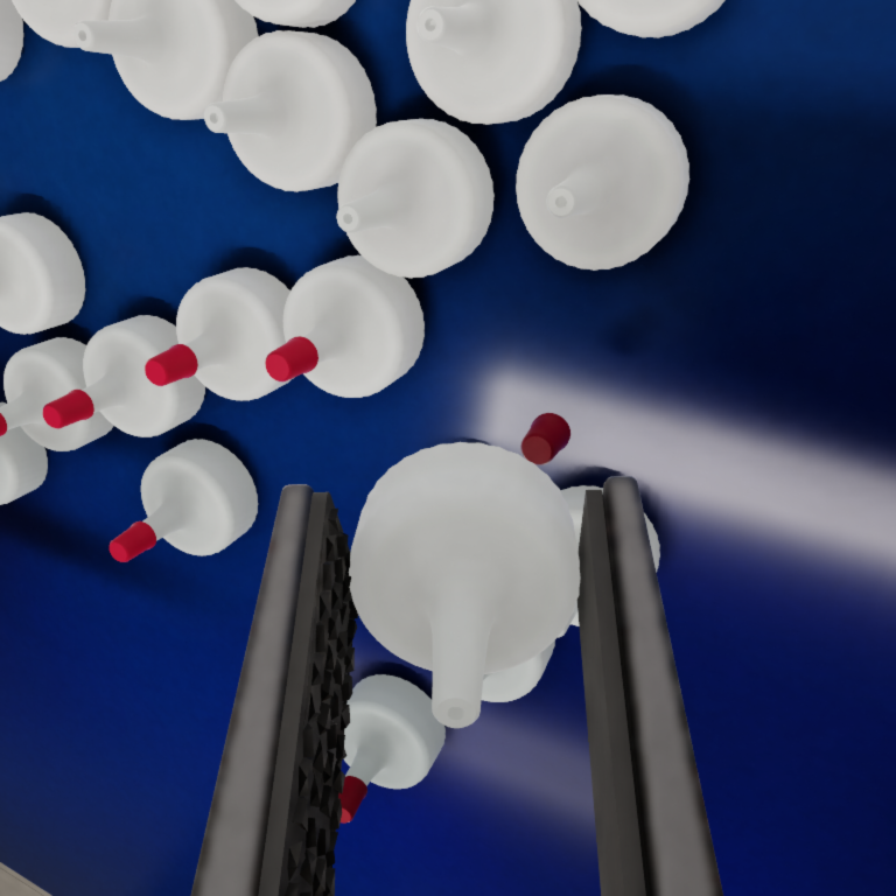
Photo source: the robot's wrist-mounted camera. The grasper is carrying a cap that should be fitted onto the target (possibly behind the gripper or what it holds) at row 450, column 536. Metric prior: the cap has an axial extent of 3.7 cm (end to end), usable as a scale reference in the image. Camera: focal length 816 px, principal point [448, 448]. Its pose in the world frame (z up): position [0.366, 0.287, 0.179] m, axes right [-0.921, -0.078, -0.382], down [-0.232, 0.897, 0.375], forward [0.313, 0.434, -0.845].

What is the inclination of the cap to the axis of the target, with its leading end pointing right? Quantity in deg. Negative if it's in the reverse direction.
-20

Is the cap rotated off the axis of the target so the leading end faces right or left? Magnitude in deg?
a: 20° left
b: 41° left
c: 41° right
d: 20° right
a

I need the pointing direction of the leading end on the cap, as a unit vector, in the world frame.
[0.34, 0.00, -0.94]

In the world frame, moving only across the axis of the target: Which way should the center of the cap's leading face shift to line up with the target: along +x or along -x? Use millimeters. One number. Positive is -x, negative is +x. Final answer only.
0.3

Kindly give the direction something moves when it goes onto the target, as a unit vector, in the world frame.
[0.00, 0.00, -1.00]

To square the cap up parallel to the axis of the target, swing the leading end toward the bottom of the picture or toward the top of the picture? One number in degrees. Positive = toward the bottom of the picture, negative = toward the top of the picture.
2

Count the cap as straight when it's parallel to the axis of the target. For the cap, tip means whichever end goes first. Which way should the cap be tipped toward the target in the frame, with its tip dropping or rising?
dropping

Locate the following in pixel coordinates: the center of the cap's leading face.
[466, 537]

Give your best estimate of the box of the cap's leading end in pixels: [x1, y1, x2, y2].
[359, 441, 573, 624]

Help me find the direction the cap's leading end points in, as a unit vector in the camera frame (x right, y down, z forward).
[0.05, -0.43, 0.90]

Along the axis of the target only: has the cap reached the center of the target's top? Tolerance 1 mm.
No

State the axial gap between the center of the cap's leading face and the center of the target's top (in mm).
36.5

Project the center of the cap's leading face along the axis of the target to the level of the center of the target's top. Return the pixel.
[534, 448]

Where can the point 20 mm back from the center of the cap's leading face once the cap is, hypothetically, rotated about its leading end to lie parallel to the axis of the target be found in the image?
[411, 607]

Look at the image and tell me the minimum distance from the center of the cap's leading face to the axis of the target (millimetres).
0.4
